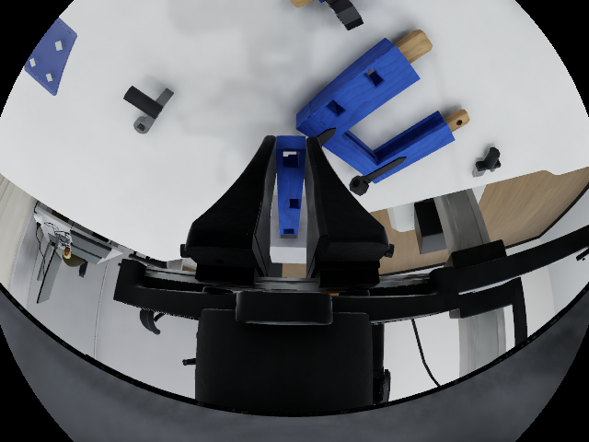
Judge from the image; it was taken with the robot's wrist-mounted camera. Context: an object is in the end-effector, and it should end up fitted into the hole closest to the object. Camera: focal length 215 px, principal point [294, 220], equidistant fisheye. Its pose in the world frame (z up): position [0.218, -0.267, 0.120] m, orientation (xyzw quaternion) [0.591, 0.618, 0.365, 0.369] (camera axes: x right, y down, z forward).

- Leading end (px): [288, 228]
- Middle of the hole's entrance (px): [288, 231]
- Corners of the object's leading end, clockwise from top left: [279, 223], [297, 222], [298, 234], [279, 235]
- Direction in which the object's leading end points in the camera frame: [-0.04, 0.53, 0.85]
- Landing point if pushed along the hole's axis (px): [288, 232]
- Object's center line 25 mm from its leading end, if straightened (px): [288, 214]
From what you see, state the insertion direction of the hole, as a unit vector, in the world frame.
[1.00, 0.00, 0.00]
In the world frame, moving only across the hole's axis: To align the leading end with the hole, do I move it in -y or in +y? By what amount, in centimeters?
0.0 cm
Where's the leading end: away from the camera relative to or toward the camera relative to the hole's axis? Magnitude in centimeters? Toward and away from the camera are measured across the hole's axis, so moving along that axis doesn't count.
0.1 cm toward
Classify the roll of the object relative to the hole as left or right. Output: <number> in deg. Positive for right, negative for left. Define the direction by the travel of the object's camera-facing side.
3
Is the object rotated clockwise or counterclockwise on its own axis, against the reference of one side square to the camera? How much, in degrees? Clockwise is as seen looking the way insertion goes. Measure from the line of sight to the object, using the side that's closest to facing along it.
2° counterclockwise
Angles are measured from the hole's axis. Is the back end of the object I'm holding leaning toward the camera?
No.
